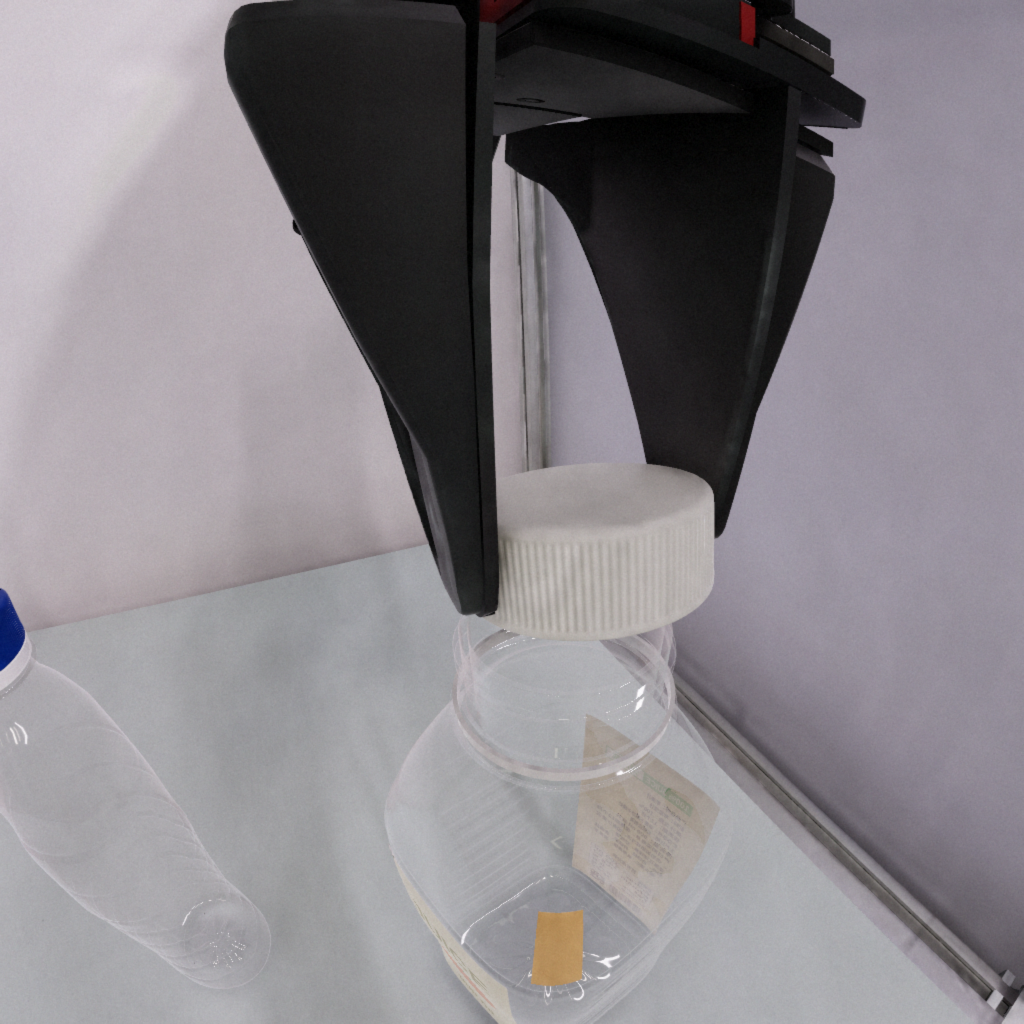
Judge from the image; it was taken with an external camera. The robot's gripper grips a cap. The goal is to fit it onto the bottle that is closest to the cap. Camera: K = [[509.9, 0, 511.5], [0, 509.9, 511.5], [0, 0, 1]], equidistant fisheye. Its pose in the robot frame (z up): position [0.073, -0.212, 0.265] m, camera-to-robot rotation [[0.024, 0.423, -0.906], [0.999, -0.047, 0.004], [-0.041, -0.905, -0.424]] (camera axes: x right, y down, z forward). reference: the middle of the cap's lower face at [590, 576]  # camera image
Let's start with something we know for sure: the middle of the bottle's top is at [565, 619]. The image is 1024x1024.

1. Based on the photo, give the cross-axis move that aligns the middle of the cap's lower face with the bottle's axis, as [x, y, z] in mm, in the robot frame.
[3.9, -4.6, 0.0]

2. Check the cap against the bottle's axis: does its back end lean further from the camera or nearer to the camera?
further

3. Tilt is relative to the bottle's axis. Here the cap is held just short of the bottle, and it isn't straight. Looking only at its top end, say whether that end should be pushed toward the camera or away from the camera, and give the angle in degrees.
Toward the camera, 7.9°

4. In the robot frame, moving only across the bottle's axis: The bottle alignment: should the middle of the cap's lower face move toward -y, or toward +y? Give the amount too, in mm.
5 mm -y

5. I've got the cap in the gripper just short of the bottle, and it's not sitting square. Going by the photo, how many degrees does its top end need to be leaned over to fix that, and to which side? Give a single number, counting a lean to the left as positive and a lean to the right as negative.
-5.1°

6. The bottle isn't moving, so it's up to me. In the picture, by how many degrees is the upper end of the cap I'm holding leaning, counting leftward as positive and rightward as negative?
5.1°

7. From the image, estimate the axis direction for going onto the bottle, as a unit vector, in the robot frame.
[0.00, 0.00, -1.00]

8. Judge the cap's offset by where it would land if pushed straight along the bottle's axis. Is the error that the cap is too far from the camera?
Yes

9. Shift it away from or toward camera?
Toward

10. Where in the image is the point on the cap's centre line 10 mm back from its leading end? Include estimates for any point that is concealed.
[586, 522]

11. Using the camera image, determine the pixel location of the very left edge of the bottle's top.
[459, 614]

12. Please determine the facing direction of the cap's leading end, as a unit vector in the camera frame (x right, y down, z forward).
[0.11, 0.95, 0.28]

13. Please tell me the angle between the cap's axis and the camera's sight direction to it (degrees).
65.4

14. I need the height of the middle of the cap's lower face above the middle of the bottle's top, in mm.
6

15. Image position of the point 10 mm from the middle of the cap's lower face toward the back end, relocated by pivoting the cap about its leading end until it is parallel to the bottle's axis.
[592, 525]

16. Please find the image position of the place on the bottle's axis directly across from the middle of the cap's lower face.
[566, 591]

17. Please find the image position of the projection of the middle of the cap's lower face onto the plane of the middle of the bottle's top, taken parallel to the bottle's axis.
[588, 604]
